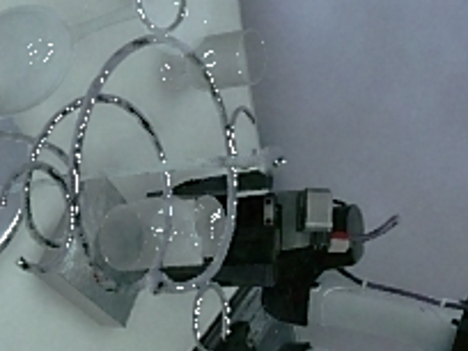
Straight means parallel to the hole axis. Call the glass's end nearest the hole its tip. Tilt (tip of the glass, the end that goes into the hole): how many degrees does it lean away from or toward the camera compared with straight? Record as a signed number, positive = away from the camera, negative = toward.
3°

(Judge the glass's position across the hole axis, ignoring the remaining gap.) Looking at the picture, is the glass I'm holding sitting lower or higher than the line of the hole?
higher

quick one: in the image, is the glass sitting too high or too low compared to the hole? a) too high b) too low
a

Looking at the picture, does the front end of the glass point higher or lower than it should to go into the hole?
lower

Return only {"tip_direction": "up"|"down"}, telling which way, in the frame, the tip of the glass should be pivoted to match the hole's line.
{"tip_direction": "up"}
